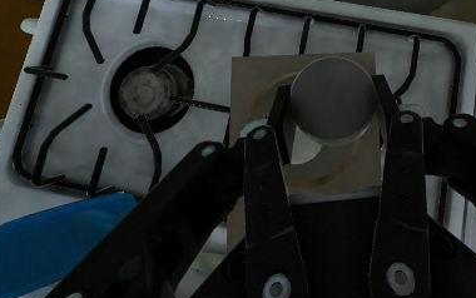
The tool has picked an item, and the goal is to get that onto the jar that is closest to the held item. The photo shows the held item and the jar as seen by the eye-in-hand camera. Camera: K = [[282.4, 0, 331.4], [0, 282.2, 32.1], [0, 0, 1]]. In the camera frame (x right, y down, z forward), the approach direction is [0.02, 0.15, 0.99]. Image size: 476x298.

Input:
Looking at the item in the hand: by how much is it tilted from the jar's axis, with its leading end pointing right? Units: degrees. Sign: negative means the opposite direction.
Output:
2
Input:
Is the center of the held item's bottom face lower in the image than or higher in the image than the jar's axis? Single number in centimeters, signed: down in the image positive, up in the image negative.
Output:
-2.24
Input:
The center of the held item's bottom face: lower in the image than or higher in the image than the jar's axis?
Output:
Higher
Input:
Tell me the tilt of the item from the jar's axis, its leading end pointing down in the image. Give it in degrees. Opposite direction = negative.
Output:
21
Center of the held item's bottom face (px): (333, 103)
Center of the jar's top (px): (294, 133)
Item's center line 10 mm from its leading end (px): (332, 97)
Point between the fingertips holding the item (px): (333, 93)
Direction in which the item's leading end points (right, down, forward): [0.05, 0.49, 0.87]
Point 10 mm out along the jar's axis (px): (292, 136)
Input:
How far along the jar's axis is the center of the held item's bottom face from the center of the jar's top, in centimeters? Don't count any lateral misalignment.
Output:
Unclear from nearly end-on: about 2.00 to 4.00 cm. A look from the side would settle it.
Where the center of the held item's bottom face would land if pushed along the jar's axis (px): (334, 98)
